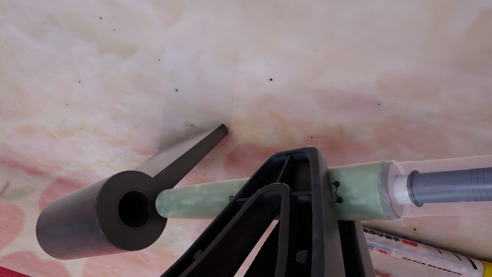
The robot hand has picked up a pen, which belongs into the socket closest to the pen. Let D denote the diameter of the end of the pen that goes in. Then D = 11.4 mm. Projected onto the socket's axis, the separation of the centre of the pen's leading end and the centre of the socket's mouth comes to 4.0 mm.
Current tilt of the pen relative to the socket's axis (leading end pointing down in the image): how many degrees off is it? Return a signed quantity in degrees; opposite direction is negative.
-6
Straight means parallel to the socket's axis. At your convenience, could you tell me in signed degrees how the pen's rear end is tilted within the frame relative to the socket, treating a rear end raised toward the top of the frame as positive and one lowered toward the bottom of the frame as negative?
-6°
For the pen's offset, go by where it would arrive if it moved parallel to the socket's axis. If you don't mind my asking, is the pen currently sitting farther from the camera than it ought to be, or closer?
farther
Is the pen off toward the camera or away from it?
away
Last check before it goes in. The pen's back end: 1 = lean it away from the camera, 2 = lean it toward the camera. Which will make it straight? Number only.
1
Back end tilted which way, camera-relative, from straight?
Toward the camera.
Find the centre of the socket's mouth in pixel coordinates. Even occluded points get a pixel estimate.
[135, 209]
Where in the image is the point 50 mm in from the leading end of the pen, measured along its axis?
[275, 197]
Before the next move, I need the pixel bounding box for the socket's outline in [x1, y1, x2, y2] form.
[118, 191, 151, 227]
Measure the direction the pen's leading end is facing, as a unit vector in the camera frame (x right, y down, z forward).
[-0.72, 0.16, 0.68]
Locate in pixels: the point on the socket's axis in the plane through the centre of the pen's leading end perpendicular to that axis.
[141, 207]
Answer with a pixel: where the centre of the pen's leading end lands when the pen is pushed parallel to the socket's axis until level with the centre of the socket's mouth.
[159, 205]
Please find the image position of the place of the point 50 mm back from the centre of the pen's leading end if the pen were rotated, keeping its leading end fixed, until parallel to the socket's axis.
[276, 174]
